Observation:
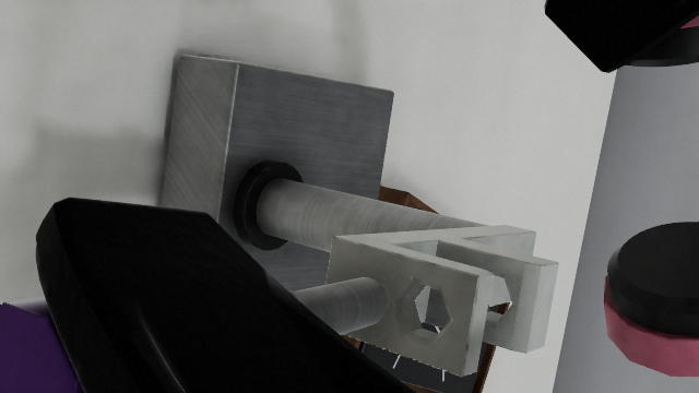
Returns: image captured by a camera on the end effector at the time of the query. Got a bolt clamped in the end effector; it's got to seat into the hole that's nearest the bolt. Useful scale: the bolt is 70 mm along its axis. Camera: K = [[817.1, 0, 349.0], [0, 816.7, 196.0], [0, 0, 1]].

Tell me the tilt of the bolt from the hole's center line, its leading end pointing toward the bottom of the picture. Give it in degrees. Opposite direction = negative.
-2.3
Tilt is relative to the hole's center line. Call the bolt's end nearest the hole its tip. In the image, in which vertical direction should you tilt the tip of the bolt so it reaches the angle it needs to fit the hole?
Down
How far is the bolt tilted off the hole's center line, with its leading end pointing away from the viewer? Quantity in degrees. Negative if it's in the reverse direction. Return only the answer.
5.0
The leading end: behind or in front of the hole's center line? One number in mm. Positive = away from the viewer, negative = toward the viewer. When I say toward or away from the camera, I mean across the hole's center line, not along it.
2.0
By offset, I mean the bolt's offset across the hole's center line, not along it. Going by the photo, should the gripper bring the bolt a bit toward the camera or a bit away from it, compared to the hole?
A bit toward the camera, 2.0 mm.
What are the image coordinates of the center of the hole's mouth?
(421, 311)
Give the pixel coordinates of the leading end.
(374, 299)
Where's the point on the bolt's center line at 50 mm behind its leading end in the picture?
(164, 353)
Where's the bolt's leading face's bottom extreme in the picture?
(379, 319)
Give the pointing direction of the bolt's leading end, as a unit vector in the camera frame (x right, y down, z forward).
[0.51, -0.02, 0.86]
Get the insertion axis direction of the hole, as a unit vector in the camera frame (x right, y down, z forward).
[0.59, 0.00, 0.81]
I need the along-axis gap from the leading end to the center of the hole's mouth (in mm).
10.4 mm
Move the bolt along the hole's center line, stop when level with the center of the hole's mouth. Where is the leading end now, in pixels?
(407, 293)
